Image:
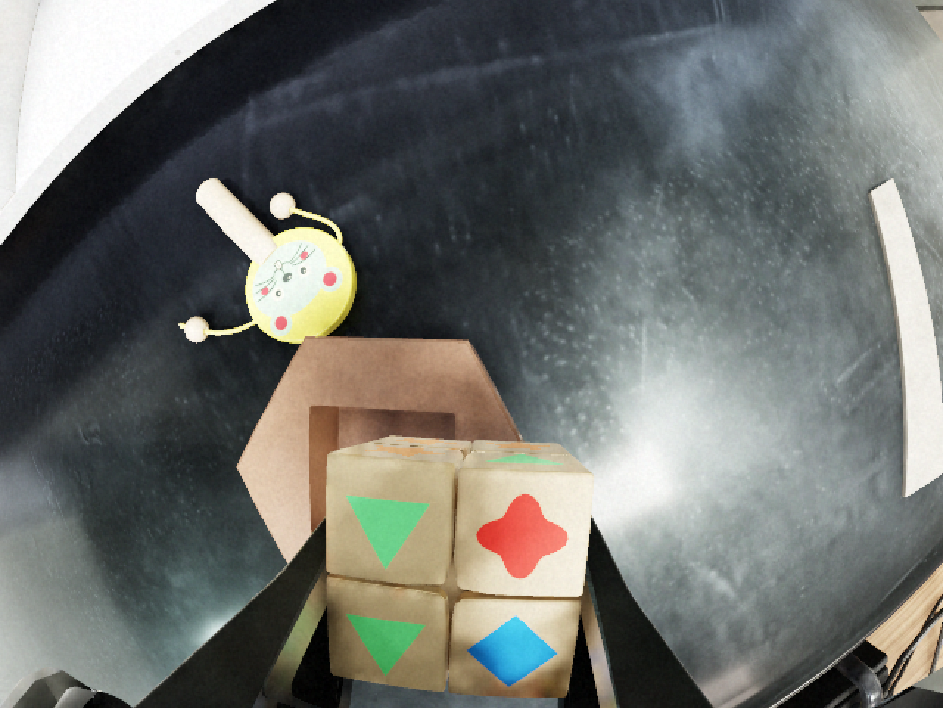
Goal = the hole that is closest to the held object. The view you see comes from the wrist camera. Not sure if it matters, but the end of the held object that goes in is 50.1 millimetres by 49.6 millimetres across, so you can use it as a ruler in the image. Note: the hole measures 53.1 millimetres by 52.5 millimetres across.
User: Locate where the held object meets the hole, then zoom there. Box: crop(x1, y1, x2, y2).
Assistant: crop(110, 148, 670, 708)
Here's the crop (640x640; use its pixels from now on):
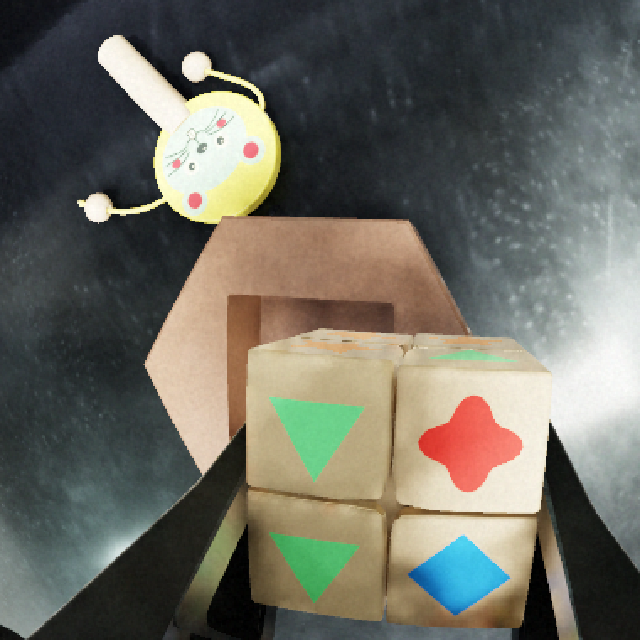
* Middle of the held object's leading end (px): [410, 428]
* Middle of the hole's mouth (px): [306, 384]
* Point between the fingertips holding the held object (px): [406, 408]
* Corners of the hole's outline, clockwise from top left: [227, 293], [394, 302], [390, 472], [230, 453]
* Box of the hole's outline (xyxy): [227, 293, 394, 472]
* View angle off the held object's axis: 17°
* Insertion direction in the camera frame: [0.07, 0.05, 1.00]
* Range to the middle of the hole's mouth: 16.0 cm
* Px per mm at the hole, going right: 3.2
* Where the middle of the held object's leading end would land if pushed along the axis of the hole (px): [415, 403]
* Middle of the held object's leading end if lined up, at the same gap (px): [283, 404]

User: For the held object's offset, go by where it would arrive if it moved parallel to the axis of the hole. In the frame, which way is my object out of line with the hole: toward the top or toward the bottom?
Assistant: bottom

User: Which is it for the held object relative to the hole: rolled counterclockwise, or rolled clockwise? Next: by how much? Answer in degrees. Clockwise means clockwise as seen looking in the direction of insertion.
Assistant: Clockwise, 1°

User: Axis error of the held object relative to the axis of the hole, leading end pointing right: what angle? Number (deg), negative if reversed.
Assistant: 0

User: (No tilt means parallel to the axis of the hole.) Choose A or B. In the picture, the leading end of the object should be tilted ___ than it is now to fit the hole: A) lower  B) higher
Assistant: B

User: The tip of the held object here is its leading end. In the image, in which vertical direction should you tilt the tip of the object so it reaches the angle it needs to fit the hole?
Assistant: Up
